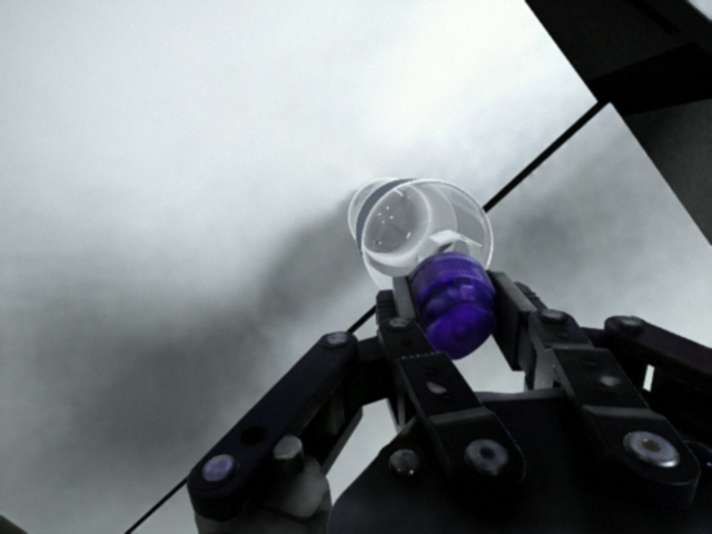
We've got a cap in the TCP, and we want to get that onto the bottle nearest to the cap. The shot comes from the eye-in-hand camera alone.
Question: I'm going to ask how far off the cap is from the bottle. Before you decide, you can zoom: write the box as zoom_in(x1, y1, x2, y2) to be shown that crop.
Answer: zoom_in(360, 210, 530, 380)
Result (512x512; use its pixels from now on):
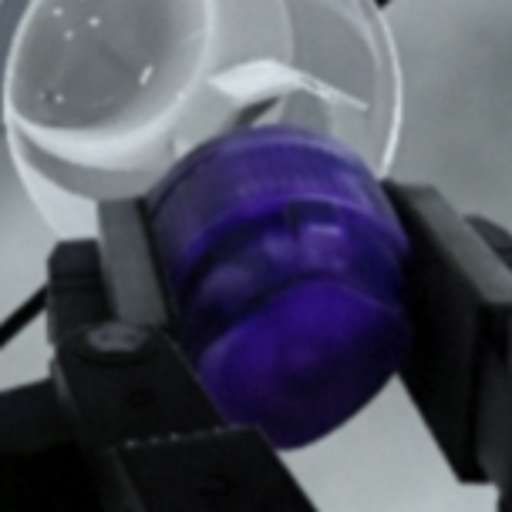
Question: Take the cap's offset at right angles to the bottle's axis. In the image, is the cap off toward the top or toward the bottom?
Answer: Bottom
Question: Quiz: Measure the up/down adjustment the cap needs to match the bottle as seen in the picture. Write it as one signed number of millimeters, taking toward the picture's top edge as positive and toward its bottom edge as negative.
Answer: +4.9 mm
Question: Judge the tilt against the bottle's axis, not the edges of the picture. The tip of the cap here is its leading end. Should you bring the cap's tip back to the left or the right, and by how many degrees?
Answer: The left, 4°
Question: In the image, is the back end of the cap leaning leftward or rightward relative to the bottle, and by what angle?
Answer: Leftward, 4°
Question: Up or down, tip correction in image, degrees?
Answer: Down 17°
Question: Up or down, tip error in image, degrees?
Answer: Up 17°
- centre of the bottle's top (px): (294, 169)
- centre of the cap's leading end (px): (261, 231)
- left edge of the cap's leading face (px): (137, 229)
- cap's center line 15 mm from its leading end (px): (284, 298)
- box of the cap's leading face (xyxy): [140, 123, 384, 330]
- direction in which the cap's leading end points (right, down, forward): [0.01, -0.49, 0.87]
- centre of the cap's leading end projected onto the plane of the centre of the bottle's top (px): (231, 204)
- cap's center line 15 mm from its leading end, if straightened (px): (296, 264)
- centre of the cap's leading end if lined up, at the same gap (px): (330, 194)
